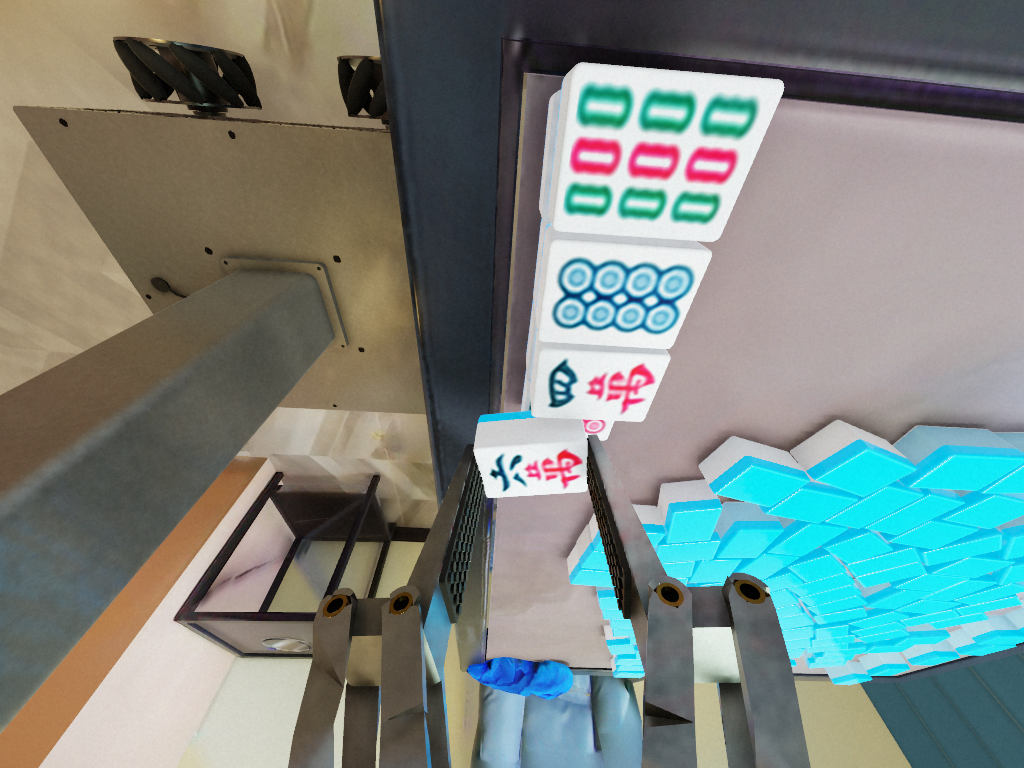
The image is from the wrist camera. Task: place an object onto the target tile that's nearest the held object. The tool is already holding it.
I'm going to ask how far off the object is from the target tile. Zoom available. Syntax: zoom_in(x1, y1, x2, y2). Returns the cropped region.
zoom_in(290, 220, 630, 560)
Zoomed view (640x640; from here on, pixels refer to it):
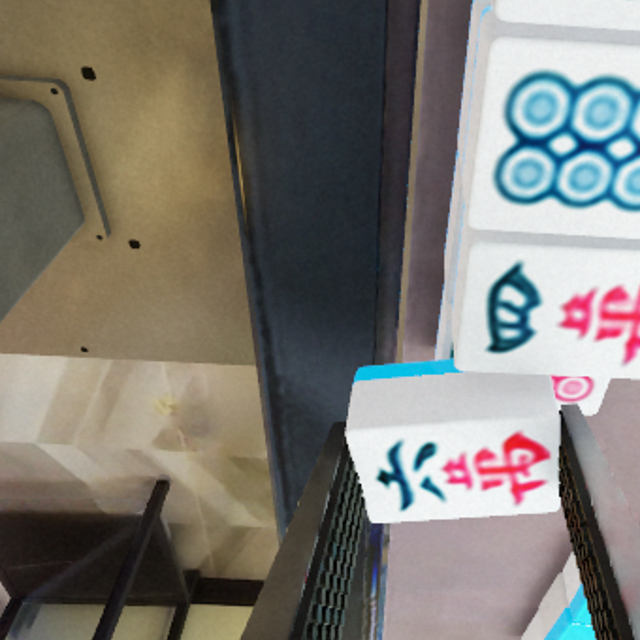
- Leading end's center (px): (454, 404)
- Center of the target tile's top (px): (527, 370)
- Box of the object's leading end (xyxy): [356, 348, 544, 453]
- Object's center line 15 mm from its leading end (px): (456, 443)
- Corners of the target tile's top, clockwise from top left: (446, 316), (632, 328), (597, 417), (433, 408)
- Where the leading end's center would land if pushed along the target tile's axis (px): (453, 378)
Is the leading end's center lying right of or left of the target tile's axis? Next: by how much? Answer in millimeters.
21.9 mm left
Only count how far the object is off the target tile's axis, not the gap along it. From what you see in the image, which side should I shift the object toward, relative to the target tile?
The right
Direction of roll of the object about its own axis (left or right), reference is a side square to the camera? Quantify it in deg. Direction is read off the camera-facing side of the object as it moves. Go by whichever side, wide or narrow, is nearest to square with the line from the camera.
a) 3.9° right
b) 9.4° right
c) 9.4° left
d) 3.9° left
d
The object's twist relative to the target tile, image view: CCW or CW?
CCW
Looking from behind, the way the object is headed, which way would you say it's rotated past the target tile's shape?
Counterclockwise.
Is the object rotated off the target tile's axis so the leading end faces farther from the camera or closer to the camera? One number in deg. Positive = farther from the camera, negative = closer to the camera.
3.7
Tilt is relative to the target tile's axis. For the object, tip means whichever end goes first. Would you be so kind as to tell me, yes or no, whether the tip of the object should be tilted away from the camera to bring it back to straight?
No
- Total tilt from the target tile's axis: 3.7°
